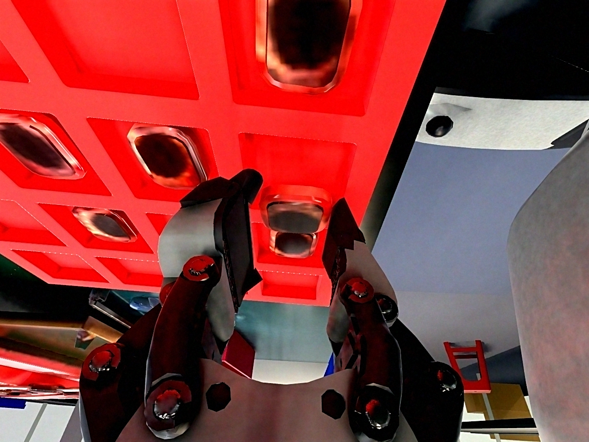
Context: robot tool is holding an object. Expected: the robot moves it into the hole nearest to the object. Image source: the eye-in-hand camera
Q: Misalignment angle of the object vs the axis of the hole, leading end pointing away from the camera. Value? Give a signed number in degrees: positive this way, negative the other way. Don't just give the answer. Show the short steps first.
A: If it were straight, the object would be seen about 49° from end-on
It's seen about 62° from end-on
Its back end leans 62 - 49 = 13° away from the camera, so its leading end points toward the camera
So: -13

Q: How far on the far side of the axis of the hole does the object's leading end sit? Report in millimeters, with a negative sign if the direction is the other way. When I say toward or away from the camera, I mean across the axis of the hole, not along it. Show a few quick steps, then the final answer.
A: Leading end at (295, 202), hole at (295, 181)
Gap along the axis ≈ 11.5 mm
Pushed straight in, it lands at (296, 185)
Its miss has a component of 4.4 px away from the camera
Scale that way ≈ 1.4 px/mm
Offset = 4.4 / 1.4 = 3.1 mm
So: 3.1

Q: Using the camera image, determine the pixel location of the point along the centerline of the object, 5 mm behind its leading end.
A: (295, 211)

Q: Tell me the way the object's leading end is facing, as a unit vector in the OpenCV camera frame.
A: [0.06, -0.91, 0.41]

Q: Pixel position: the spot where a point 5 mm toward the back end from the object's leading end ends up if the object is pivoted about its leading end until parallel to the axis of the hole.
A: (295, 210)
